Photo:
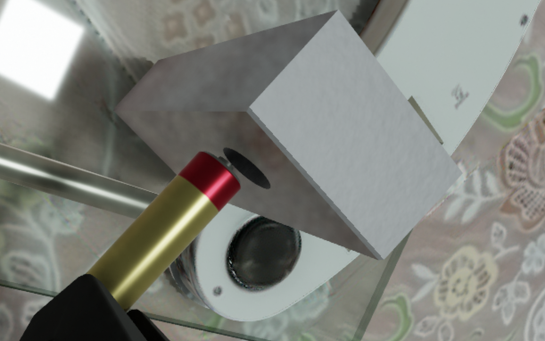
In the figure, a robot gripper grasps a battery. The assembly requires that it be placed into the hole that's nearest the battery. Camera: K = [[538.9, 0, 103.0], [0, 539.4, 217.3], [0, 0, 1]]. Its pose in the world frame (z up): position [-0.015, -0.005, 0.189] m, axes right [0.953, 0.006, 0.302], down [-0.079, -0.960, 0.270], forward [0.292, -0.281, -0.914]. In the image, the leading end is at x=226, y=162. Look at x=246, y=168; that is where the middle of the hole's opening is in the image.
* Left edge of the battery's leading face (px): x=207, y=145
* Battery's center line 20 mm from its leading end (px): x=152, y=242
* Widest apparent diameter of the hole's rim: 61 px
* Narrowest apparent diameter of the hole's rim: 15 px
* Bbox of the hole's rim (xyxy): [223, 147, 270, 188]
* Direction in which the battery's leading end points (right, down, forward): [0.68, -0.73, -0.01]
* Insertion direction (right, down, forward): [0.68, -0.74, 0.01]
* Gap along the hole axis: 2.8 mm
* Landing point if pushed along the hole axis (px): x=236, y=151
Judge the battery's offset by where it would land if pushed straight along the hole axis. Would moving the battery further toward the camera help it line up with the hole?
No
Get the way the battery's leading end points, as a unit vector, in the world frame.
[0.70, 0.71, 0.02]
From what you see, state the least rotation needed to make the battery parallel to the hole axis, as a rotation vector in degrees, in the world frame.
[-1, 1, 0]
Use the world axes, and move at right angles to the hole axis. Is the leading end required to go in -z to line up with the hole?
Yes
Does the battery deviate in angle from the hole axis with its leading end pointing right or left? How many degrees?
0°
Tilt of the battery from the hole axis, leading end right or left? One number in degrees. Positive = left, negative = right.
0
